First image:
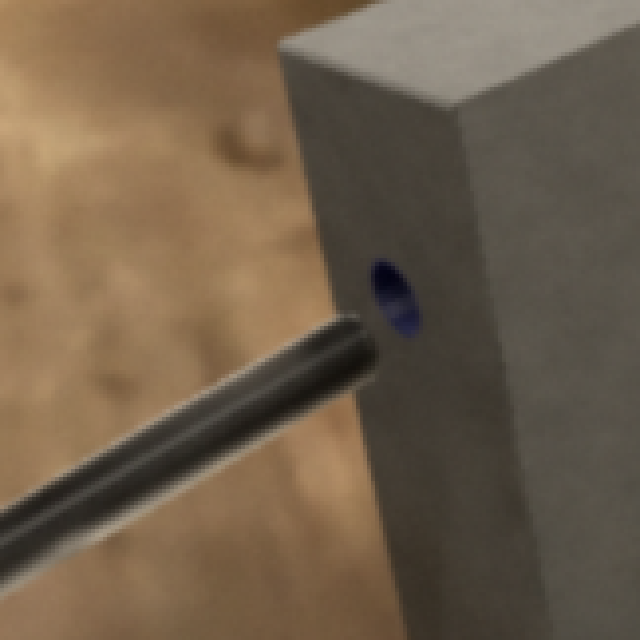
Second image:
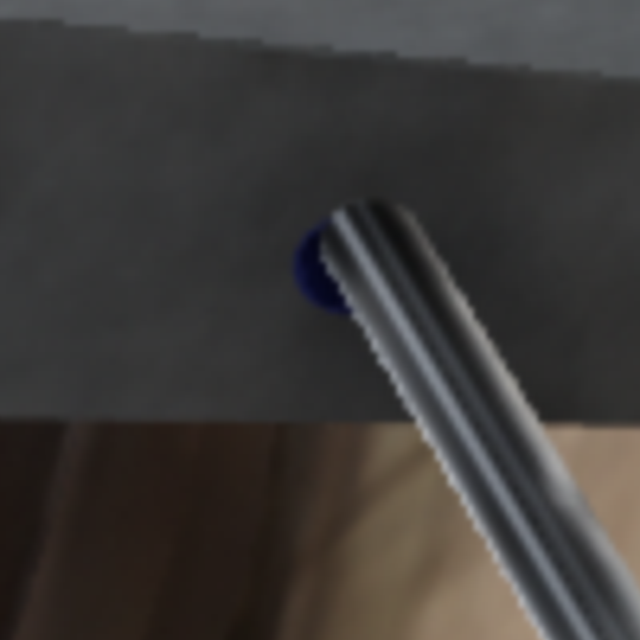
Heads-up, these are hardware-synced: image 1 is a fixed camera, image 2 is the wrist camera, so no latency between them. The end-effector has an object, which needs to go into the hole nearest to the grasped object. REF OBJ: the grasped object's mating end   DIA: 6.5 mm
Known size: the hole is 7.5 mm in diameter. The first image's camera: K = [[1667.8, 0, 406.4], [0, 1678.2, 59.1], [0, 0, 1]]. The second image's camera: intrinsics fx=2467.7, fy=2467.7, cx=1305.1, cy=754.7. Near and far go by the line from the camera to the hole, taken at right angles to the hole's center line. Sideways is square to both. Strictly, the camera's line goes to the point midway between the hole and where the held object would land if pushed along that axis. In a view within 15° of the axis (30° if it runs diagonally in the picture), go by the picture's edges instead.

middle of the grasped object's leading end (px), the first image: [366, 340]
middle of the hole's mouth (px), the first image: [395, 298]
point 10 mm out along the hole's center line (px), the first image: [310, 341]
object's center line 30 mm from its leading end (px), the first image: [72, 511]
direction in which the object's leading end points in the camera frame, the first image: [0.84, -0.44, 0.33]
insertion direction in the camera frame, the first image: [0.81, -0.34, 0.49]
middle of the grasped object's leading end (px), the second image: [363, 229]
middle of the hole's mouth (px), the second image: [352, 265]
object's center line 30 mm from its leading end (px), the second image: [535, 519]
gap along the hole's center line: 8 mm
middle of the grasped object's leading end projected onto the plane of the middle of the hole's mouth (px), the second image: [338, 175]
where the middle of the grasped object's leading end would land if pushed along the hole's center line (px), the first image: [434, 305]
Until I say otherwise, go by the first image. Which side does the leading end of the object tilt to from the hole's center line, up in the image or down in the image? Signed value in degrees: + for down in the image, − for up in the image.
-3
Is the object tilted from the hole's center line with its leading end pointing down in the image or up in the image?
up
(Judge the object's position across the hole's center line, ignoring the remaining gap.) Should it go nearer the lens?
No
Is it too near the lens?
Yes
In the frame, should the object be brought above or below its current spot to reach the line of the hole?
Above
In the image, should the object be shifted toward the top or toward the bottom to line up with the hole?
Toward the top
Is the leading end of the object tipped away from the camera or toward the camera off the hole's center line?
toward
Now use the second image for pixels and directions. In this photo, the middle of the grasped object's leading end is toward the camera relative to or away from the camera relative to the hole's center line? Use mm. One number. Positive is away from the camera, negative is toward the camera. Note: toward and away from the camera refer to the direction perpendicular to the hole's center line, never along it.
-7
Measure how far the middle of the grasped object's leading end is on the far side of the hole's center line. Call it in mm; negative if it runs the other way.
-7
